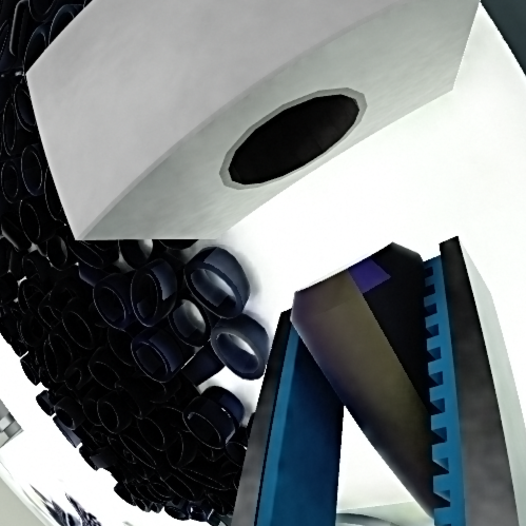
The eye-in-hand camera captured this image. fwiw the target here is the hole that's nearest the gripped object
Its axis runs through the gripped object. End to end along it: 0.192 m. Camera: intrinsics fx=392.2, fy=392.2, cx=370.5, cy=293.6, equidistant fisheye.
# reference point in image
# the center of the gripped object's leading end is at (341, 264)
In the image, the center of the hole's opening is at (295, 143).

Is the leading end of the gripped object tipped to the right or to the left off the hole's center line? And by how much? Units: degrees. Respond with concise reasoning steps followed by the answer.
Leading end at (341, 264)
30 mm back along its center line: (418, 402)
If it were straight, that would be at (426, 403)
The difference has a component of 6.6 px to the left
At about 5.28 px/mm, that's 6.6 / 5.28 = 1.2 mm
Its back end leans asin(1.2 / 30) = 2° that way, so its leading end points to the right
=> 2 degrees right
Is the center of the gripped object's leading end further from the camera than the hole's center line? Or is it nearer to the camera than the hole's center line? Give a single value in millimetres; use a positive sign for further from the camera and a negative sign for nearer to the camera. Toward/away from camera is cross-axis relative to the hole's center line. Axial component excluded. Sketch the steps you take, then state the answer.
Leading end at (341, 264), hole at (295, 143)
Gap along the axis ≈ 25.1 mm
Pushed straight in, it lands at (272, 148)
Its miss has a component of 7.3 px nearer to the camera
Scale that way ≈ 1.88 px/mm
Offset = 7.3 / 1.88 = 3.9 mm
=> -3.9
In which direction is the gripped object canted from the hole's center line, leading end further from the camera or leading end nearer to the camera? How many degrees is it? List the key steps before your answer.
Leading end at (341, 264)
30 mm back along its center line: (418, 402)
If it were straight, that would be at (426, 403)
The difference has a component of 5.0 px further from the camera
At about 1.89 px/mm, that's 5.0 / 1.89 = 2.6 mm
Its back end leans asin(2.6 / 30) = 5° that way, so its leading end points nearer to the camera
=> 5 degrees nearer
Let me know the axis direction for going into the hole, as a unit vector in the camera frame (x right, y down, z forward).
[-0.52, -0.85, -0.07]
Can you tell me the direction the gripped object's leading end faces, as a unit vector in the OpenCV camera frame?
[-0.48, -0.87, -0.15]
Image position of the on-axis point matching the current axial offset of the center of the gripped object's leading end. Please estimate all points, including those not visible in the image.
(363, 252)
